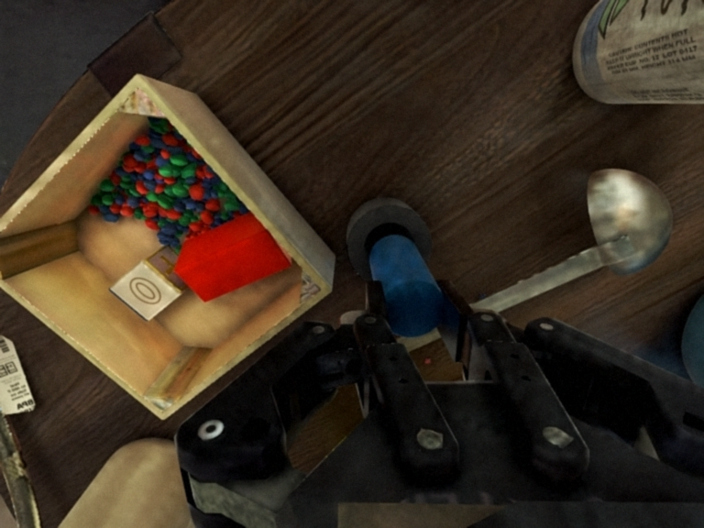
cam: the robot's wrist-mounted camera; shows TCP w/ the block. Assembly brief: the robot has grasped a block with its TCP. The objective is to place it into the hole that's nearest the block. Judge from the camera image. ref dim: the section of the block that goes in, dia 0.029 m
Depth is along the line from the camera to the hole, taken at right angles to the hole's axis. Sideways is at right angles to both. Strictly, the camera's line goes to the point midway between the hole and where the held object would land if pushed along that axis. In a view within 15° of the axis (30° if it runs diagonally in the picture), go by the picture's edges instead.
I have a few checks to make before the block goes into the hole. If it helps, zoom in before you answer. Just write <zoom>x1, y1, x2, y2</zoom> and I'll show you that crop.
<zoom>340, 200, 480, 340</zoom>
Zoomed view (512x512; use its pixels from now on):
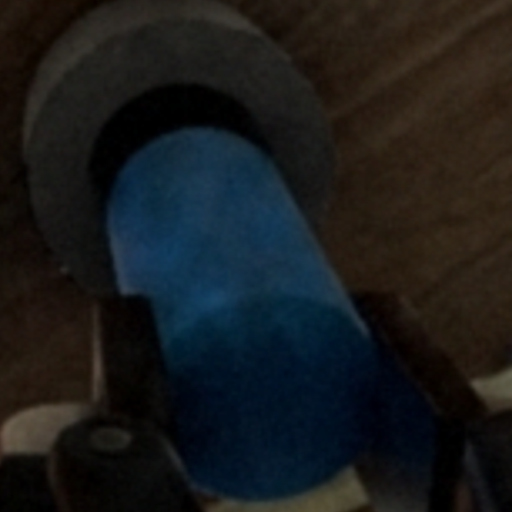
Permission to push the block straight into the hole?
No. Swing the block's rear end 5° towards the camera, pivoting on its leading end. Move the block 0.62 cm towards the camera. Then guide it straight in.
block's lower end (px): (195, 211)
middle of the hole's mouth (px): (179, 175)
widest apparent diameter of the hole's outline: 186 px
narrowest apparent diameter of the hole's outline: 176 px
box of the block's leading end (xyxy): [106, 126, 283, 291]
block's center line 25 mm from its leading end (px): (219, 277)
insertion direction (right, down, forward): [-0.01, -0.32, 0.95]
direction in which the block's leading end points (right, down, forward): [-0.03, -0.40, 0.92]
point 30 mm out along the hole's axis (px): (204, 234)
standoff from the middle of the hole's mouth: 0.16 cm
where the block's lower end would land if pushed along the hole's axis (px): (194, 208)
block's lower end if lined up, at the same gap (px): (181, 178)
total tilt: 5°
